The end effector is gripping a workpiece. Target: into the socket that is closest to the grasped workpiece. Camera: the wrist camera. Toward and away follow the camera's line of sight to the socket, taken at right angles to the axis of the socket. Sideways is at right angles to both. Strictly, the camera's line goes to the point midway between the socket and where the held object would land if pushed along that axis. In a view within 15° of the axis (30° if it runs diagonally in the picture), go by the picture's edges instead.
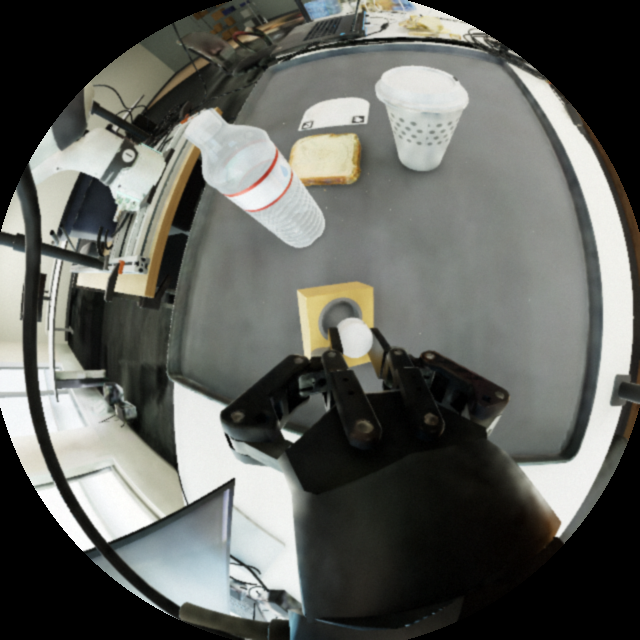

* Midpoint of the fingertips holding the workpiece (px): (352, 338)
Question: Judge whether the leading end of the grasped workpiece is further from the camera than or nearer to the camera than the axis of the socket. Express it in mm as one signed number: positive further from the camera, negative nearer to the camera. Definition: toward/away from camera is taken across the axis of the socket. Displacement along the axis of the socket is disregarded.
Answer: 7
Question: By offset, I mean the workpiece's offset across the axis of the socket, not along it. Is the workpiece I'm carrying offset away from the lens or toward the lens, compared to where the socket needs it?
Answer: It's offset away from the lens.
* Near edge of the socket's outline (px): (327, 309)
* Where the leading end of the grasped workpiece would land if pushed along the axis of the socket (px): (344, 328)
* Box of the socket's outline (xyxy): [322, 301, 359, 339]
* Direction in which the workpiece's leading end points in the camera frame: [-0.05, -0.20, 0.98]
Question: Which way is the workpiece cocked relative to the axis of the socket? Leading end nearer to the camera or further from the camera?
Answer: Further
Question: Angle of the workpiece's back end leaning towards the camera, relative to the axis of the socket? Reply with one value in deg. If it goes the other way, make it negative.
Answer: 16
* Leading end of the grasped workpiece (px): (351, 335)
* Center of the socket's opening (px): (341, 320)
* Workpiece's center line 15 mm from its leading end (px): (355, 340)
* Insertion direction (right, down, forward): [-0.30, -0.31, 0.90]
